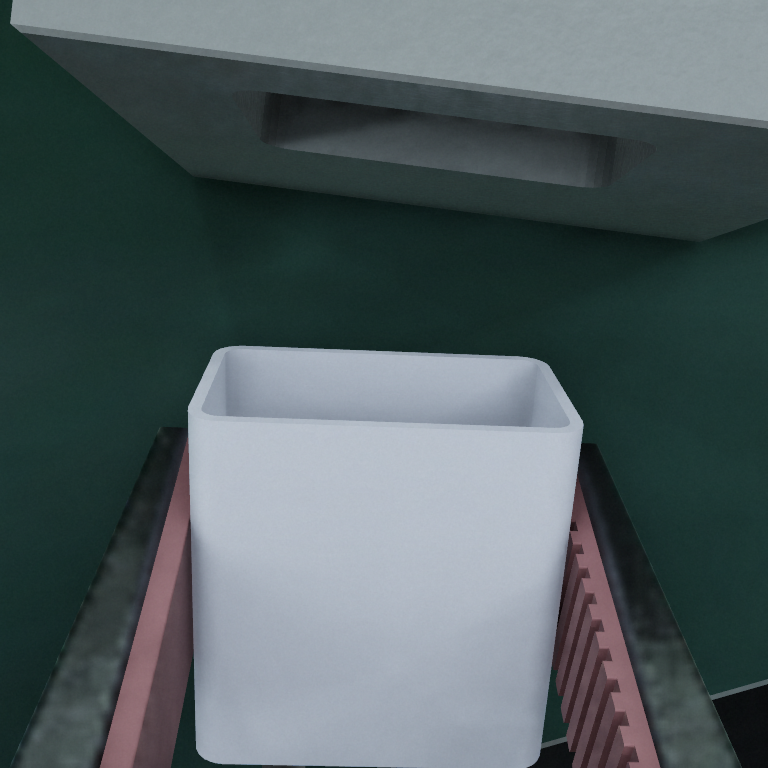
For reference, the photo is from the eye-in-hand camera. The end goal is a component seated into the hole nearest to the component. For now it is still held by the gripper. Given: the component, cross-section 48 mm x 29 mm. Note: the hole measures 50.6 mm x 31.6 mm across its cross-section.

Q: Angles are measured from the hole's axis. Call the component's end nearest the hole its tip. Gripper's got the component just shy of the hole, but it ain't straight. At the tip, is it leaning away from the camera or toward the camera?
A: Toward
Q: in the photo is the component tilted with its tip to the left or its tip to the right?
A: left
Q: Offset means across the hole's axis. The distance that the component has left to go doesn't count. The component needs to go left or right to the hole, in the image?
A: Right
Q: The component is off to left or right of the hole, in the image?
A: Left
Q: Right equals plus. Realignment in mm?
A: 3.0 mm
